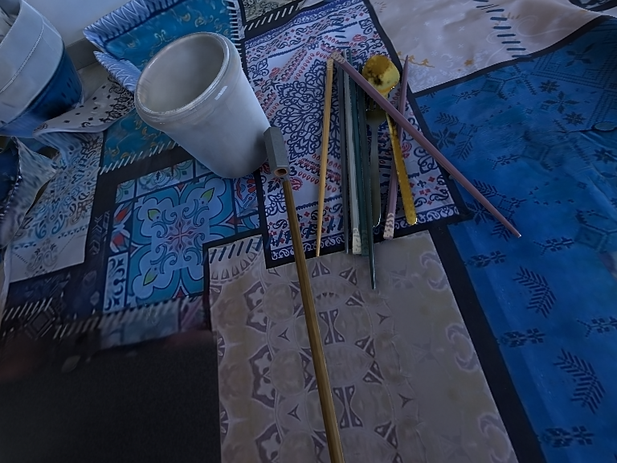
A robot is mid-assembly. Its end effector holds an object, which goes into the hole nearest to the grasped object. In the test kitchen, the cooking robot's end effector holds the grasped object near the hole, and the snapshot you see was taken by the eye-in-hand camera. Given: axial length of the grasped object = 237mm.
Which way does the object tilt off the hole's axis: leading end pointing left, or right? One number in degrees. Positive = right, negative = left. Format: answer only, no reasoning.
1
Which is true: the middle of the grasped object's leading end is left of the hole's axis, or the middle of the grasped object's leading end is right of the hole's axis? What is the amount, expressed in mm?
Right, 2.8 mm
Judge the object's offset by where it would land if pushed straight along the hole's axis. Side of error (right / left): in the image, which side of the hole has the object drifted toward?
Right
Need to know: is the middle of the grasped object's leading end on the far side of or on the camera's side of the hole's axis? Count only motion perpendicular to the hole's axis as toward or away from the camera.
Camera's side
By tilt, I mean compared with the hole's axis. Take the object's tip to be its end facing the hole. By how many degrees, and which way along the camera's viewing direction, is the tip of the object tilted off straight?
11° away from the camera
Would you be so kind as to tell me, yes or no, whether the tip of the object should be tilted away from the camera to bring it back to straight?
No
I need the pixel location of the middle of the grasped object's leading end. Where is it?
(286, 182)
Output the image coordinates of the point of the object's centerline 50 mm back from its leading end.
(295, 231)
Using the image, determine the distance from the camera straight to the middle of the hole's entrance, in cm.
21.6 cm
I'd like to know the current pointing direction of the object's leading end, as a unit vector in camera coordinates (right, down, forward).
[-0.18, -0.84, 0.52]
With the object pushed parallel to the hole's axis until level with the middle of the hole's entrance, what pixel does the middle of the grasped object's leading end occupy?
(283, 169)
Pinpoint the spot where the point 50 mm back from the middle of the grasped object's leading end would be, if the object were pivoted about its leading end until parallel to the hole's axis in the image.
(297, 236)
